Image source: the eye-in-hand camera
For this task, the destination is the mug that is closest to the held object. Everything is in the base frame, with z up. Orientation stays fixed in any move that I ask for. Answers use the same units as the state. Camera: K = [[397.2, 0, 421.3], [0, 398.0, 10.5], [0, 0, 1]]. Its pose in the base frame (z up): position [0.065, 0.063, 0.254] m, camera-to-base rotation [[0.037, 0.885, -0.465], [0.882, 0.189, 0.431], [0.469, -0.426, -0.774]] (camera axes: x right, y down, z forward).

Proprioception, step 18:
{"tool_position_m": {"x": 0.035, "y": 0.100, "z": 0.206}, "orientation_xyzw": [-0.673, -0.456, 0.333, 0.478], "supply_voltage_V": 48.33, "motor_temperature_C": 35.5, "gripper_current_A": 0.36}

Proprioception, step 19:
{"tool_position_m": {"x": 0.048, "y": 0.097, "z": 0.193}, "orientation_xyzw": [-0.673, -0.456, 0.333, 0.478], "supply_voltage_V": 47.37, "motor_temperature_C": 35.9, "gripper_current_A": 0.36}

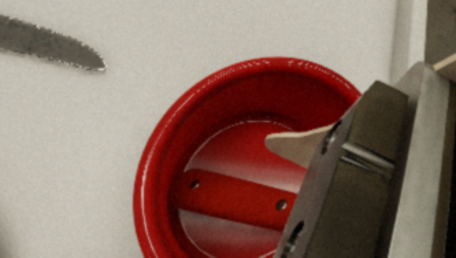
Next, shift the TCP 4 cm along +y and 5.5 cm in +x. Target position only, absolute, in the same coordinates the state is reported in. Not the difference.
{"x": 0.103, "y": 0.137, "z": 0.193}
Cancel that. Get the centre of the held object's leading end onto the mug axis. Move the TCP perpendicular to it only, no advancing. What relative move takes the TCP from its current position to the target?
{"x": 0.003, "y": -0.006, "z": 0.000}
